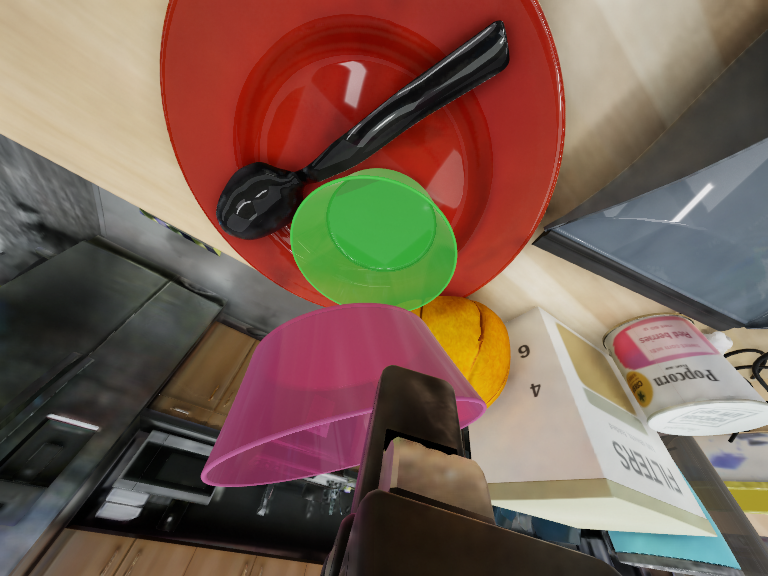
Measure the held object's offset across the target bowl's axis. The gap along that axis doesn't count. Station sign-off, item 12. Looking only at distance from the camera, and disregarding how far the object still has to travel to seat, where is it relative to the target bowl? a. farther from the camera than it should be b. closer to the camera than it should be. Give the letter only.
a

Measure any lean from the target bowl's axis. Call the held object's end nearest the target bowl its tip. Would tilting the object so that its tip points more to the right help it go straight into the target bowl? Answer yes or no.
yes

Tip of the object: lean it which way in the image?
Right

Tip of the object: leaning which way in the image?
Left
